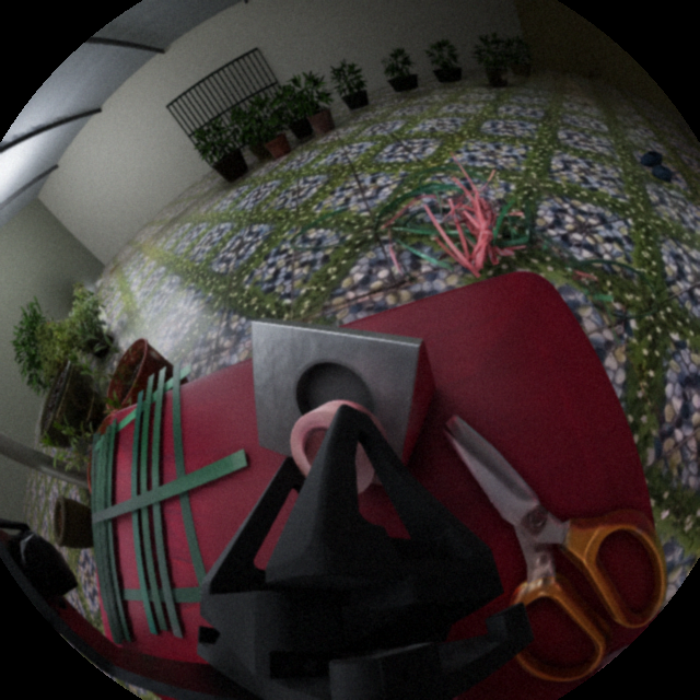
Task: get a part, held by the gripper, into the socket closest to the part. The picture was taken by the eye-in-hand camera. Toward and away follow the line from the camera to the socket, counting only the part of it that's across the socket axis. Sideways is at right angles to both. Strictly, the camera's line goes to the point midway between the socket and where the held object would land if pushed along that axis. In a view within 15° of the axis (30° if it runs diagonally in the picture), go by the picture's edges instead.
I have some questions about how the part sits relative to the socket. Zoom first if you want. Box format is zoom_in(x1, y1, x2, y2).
zoom_in(270, 310, 460, 500)
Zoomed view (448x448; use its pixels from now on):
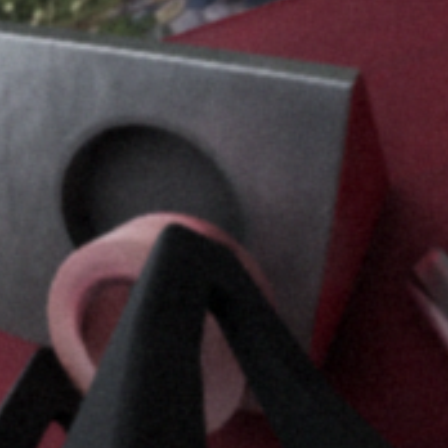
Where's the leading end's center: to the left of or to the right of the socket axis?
Right
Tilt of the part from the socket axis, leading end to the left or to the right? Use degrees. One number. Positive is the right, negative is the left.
8
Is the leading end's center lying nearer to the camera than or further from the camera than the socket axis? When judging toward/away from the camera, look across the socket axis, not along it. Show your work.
Leading end at (181, 311), socket at (147, 220)
Gap along the axis ≈ 13.5 mm
Pushed straight in, it lands at (202, 281)
Its miss has a component of 11.2 px further from the camera
Scale that way ≈ 3.54 px/mm
Offset = 11.2 / 3.54 = 3.2 mm
Answer: Further
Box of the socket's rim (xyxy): [61, 124, 244, 306]
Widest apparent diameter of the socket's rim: 200 px
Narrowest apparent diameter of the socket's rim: 163 px
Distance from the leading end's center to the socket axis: 19.0 mm
